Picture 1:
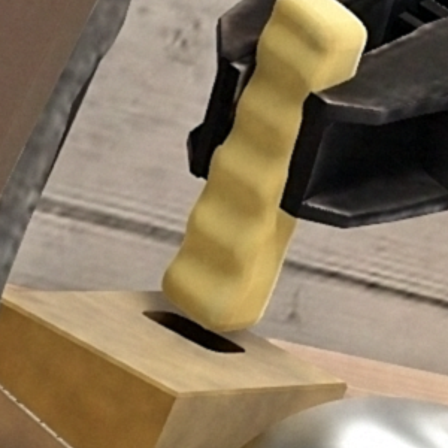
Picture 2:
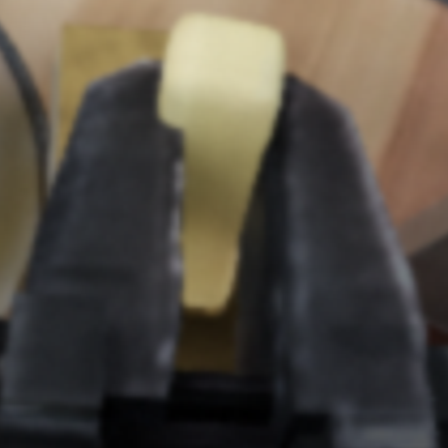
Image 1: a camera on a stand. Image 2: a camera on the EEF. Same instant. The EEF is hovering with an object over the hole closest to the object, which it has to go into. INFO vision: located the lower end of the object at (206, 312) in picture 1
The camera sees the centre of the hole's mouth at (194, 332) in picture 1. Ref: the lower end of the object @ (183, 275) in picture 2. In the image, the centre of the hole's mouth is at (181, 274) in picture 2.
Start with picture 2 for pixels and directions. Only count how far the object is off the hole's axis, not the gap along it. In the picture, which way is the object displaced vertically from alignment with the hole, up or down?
Down
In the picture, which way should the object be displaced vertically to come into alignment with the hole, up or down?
Up
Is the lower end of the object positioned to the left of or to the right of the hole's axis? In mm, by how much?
0.3 mm left
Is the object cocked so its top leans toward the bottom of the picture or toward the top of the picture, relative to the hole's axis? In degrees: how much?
15 deg up
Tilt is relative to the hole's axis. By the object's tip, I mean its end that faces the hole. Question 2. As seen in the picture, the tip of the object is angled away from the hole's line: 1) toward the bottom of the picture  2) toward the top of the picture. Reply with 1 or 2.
1
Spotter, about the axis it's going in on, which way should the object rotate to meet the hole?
Counterclockwise
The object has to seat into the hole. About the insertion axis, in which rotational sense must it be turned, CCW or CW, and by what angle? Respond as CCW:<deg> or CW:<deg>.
CCW:10
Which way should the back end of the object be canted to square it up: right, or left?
It should be canted right.
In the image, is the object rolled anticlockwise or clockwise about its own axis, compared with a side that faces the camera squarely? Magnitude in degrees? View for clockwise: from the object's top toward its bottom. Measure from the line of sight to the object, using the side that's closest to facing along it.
2 deg anticlockwise
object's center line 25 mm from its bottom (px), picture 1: (259, 174)
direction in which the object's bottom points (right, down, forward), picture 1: [-0.34, 0.85, 0.40]
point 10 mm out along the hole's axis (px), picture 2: (194, 260)
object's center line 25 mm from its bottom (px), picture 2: (201, 188)
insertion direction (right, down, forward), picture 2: [-0.26, 0.41, 0.87]
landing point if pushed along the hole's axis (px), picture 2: (179, 279)
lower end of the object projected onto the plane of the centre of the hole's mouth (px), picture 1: (198, 332)
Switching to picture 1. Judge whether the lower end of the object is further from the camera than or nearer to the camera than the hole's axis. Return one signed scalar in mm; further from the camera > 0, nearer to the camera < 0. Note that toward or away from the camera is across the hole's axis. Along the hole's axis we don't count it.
+0.7
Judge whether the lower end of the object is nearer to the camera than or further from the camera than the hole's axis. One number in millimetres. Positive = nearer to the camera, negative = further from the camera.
-0.7
